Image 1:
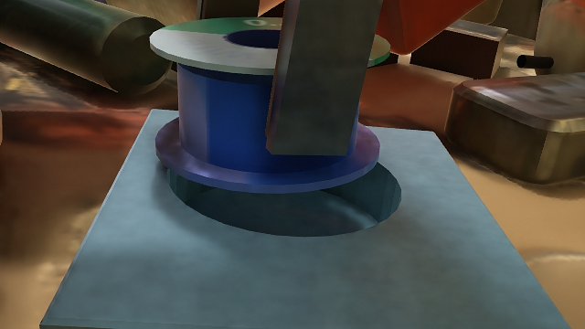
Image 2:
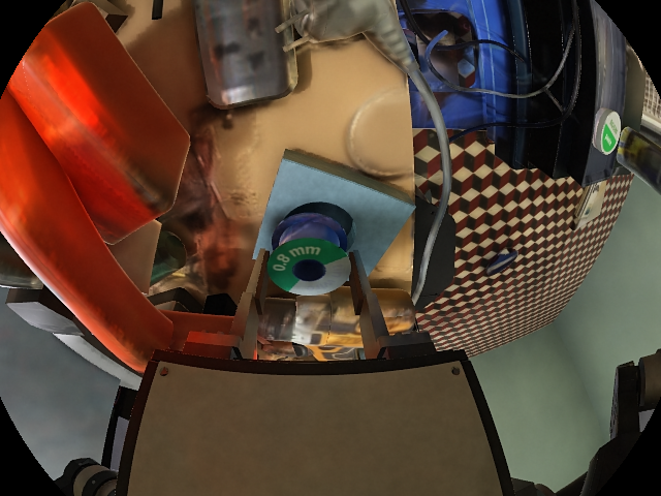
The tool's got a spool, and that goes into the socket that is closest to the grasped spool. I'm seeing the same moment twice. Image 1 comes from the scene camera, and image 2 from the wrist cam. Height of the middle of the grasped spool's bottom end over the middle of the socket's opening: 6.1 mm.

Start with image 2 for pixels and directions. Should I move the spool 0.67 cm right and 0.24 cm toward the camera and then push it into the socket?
No. Tilt the spool's tail end 3 degrees toward the camera, pivoting on its leading end. Then make that move, and guide it straight in.

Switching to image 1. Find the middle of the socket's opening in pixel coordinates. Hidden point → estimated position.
(285, 176)

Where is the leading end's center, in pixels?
(268, 144)

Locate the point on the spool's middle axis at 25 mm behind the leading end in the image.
(270, 47)

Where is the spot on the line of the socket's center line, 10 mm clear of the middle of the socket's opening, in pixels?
(289, 139)

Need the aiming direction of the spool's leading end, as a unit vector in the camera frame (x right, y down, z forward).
[-0.04, 0.92, 0.40]

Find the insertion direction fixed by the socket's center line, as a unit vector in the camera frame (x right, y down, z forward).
[-0.10, 0.91, 0.40]

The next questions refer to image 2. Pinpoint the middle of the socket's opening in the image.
(317, 235)

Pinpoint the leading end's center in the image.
(309, 243)

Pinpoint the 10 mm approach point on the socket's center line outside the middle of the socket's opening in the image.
(318, 243)

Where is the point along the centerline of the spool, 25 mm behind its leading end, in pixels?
(309, 268)

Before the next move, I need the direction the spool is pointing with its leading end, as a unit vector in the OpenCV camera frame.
[-0.05, -0.69, 0.72]

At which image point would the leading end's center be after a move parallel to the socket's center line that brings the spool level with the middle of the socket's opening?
(309, 238)

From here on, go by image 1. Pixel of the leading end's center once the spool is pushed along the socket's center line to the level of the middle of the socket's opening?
(266, 166)

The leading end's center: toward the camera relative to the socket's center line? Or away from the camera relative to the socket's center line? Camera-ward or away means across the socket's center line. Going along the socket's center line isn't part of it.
away

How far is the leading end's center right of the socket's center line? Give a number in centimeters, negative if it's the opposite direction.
-0.51

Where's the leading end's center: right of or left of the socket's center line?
left
